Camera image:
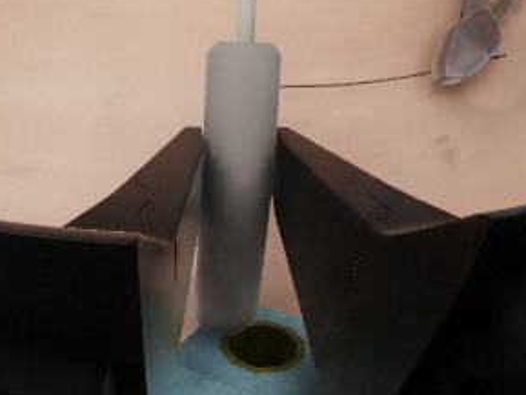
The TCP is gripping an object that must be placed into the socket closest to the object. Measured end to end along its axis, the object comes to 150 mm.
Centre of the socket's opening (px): (262,345)
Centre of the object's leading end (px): (224,321)
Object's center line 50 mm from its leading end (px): (239,144)
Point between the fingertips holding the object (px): (228,147)
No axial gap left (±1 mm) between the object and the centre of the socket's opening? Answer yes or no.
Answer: Yes
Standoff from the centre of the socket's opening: 0.4 mm
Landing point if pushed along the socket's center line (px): (224,322)
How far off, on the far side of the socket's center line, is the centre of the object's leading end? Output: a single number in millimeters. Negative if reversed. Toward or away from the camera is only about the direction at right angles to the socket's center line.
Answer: 8.0
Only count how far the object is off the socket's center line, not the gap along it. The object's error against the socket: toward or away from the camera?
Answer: Away
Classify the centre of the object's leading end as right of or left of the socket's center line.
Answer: Left
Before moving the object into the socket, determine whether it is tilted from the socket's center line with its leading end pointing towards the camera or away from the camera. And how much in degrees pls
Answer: Away, 1 degree
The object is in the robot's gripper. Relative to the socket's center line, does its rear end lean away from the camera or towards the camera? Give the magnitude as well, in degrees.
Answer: Towards, 1 degree
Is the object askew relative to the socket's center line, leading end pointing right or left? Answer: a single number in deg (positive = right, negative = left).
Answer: 1
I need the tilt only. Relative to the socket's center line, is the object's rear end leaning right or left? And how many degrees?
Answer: Left, 1 degree
